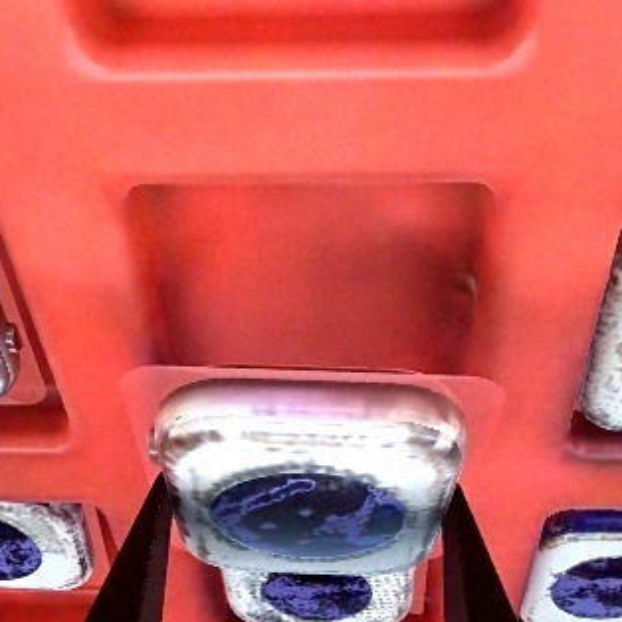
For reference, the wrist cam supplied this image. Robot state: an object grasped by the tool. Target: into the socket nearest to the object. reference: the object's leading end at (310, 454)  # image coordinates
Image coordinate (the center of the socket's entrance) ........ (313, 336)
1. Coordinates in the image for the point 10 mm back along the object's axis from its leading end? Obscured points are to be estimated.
(308, 519)
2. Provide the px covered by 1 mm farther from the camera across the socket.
4.6
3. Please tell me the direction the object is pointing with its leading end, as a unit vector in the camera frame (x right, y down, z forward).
[0.03, -0.88, 0.47]
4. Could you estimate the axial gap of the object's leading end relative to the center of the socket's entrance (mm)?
30.9 mm
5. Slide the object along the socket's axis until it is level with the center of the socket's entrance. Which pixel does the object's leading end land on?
(317, 309)
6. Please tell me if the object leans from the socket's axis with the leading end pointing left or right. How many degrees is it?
left, 1°
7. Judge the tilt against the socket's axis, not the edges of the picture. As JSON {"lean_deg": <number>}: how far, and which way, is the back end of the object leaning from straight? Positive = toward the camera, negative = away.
{"lean_deg": -11}
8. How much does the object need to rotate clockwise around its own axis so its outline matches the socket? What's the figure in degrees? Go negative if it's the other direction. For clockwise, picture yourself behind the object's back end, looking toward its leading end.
-4
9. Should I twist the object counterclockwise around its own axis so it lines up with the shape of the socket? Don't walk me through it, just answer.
yes
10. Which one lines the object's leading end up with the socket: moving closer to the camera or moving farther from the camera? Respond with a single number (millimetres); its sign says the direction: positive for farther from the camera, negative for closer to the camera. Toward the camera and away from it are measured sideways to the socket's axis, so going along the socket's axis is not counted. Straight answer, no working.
+5.9
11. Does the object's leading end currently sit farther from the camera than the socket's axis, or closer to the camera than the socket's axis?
closer
